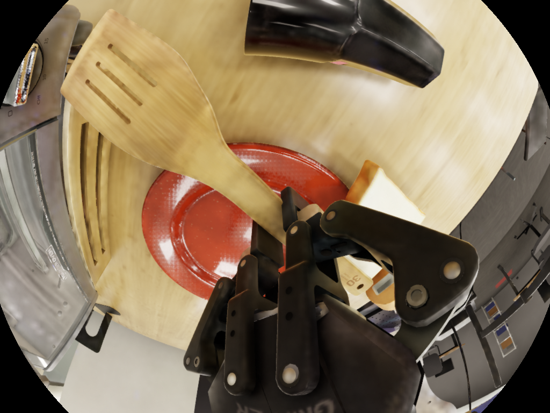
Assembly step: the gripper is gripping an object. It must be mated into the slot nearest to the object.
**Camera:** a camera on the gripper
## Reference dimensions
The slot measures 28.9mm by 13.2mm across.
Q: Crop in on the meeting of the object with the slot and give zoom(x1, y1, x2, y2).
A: zoom(320, 240, 420, 340)
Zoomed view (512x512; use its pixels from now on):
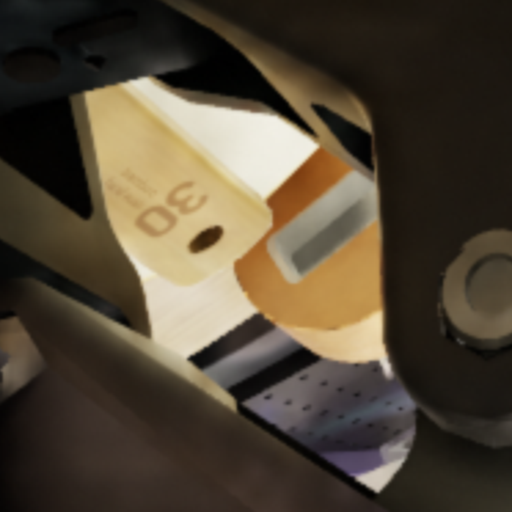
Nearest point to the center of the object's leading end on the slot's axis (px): (279, 163)
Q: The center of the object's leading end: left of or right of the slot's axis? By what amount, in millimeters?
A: Left, 16.1 mm
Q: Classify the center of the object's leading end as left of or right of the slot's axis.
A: Left
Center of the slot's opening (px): (331, 221)
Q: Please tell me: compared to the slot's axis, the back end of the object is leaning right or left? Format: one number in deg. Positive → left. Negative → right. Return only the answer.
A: 0
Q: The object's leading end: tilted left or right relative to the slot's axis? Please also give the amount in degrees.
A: 0°
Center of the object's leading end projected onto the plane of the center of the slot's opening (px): (287, 297)
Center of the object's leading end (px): (229, 248)
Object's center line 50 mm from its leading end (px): (120, 158)
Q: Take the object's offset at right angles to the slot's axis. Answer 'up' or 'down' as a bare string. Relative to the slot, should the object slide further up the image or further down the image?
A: up
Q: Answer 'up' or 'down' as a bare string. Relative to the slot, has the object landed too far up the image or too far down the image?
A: down
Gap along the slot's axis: 36.6 mm
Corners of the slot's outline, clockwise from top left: (270, 240), (365, 162), (394, 200), (296, 280)
